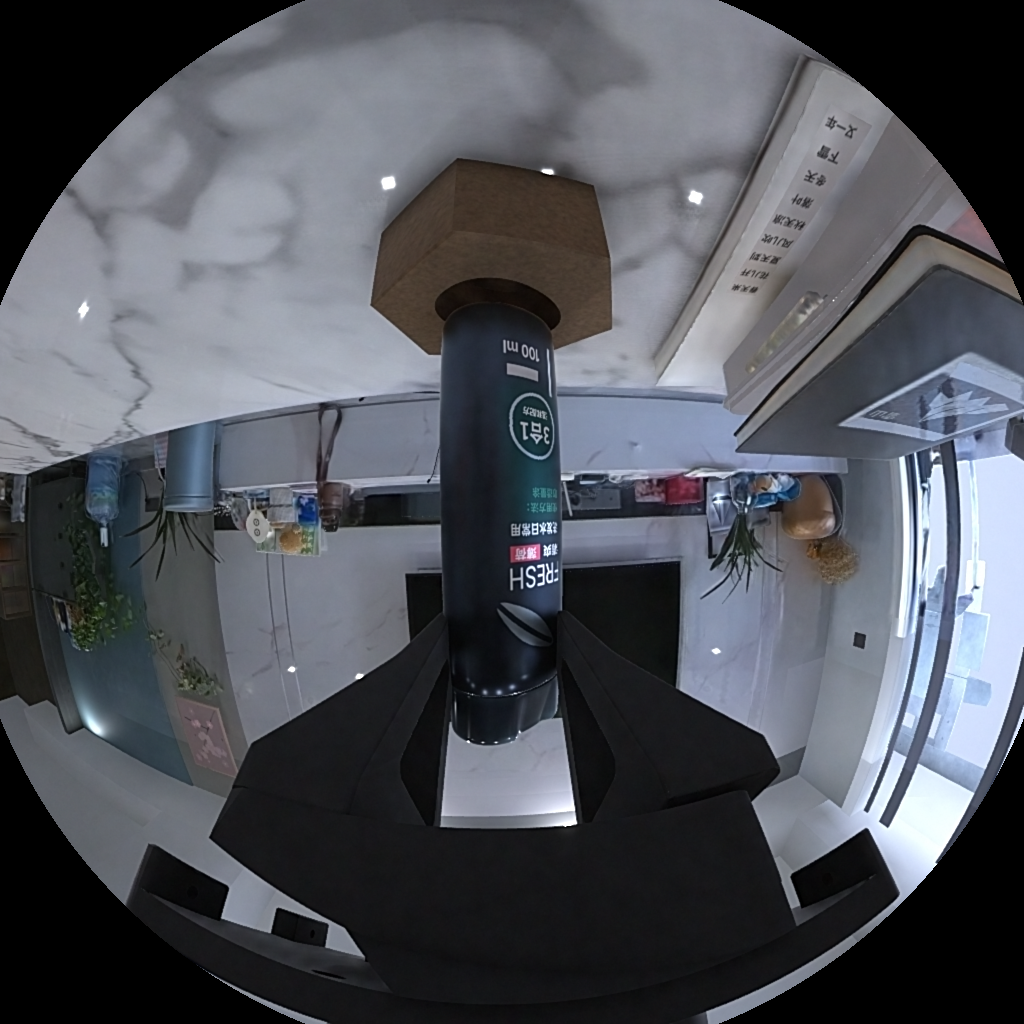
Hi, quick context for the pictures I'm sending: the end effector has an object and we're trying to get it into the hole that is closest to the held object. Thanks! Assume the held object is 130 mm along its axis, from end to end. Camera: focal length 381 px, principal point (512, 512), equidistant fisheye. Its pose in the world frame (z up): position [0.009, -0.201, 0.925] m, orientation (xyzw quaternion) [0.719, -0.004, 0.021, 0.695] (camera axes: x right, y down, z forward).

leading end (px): (499, 323)
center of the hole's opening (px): (500, 313)
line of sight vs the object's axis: 61°
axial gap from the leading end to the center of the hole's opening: 1.9 mm
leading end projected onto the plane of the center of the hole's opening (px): (499, 318)

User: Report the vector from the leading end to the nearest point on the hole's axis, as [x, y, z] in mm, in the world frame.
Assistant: [0.4, 3.6, 0.0]

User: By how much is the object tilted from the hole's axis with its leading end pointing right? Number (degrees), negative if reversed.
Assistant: 1

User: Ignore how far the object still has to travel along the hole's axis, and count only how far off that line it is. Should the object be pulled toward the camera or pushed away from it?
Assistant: pulled

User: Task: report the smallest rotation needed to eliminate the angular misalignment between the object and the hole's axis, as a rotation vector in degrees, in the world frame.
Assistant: [-1, 1, 0]

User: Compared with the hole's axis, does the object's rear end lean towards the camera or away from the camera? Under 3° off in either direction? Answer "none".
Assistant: none

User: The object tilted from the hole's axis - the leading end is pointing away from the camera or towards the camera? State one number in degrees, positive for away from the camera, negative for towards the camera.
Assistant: -1

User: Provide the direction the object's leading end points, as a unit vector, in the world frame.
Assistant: [0.01, 0.02, -1.00]
